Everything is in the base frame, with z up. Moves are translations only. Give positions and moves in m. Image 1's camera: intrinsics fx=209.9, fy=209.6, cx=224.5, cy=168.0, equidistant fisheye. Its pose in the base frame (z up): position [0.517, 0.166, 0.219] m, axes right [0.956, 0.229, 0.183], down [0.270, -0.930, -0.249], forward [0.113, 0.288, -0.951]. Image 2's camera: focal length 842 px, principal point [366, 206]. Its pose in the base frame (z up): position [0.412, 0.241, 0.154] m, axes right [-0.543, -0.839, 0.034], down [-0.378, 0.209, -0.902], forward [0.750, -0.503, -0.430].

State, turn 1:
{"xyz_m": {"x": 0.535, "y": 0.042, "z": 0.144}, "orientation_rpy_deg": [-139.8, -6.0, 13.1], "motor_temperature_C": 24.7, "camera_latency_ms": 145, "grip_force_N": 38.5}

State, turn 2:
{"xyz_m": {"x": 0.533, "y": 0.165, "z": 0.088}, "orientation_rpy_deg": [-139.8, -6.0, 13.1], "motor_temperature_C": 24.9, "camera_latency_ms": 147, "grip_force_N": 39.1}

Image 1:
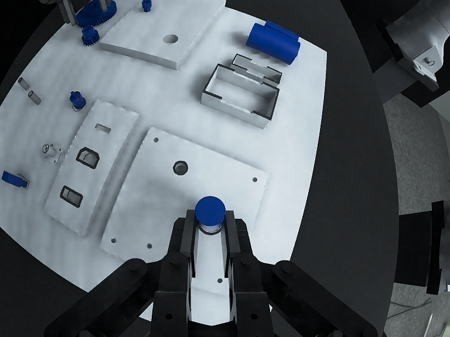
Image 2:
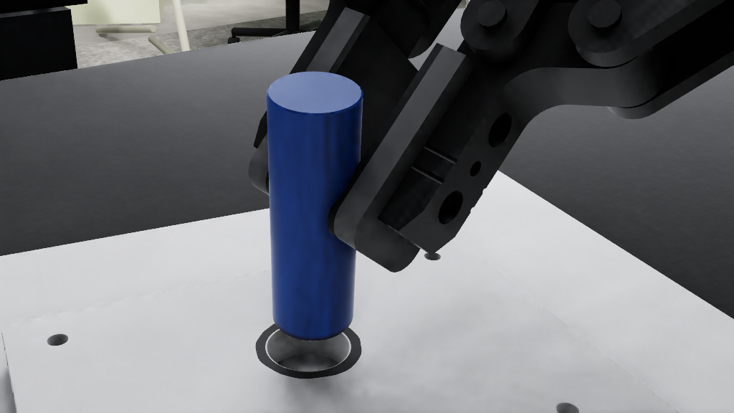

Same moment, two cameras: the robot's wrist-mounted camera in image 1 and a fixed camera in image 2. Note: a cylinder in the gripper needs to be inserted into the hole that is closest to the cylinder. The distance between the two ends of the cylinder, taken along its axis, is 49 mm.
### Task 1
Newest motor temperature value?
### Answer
24.9 C
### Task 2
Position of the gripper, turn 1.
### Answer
{"x": 0.535, "y": 0.042, "z": 0.144}
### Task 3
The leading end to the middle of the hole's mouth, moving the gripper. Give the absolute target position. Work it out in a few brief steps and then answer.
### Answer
Now at {"x": 0.533, "y": 0.165, "z": 0.088}
Move by {"x": 0.002, "y": 0.000, "z": -0.009}
x: 0.533 + 0.002 = 0.535
y: 0.165 + 0.000 = 0.165
z: 0.088 - 0.009 = 0.079
Final answer: {"x": 0.535, "y": 0.165, "z": 0.079}
